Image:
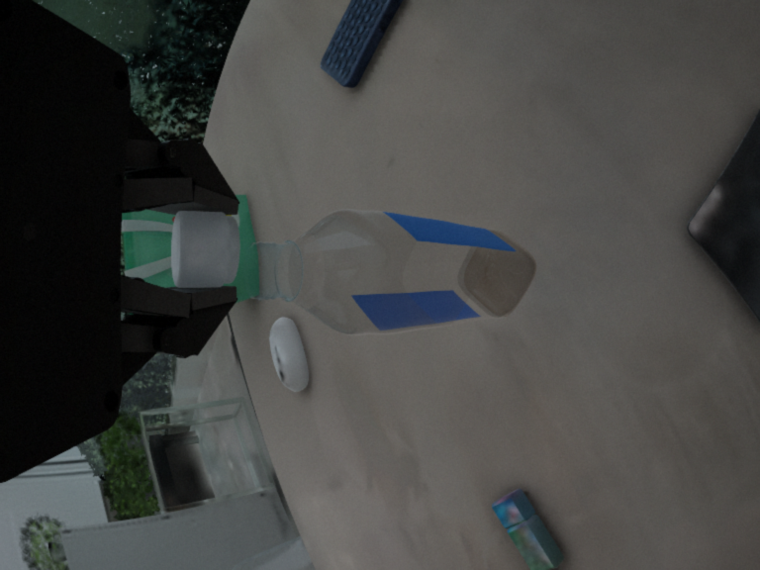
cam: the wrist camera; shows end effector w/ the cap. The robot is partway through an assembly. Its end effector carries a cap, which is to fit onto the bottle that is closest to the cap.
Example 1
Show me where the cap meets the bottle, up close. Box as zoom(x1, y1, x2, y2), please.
zoom(160, 180, 320, 340)
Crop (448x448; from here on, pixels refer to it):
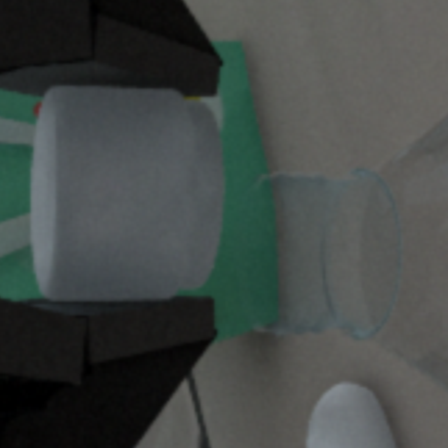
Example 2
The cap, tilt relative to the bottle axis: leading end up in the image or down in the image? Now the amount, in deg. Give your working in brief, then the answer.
Leading end at [196, 194]
20 mm back along its center line: [71, 192]
If it were straight, that would be at [71, 191]
The difference has a component of 1.0 px down in the image
At about 6.79 px/mm, that's 1.0 / 6.79 = 0.1 mm
Its rear end leans asin(0.1 / 20) = 0° that way
Final answer: 0 deg
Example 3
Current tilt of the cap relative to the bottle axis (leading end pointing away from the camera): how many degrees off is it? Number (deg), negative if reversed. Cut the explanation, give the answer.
-1
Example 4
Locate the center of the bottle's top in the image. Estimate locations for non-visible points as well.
[270, 253]
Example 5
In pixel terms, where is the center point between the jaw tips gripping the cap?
[140, 197]
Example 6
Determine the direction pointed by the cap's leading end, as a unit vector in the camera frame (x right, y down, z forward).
[0.78, -0.02, 0.63]
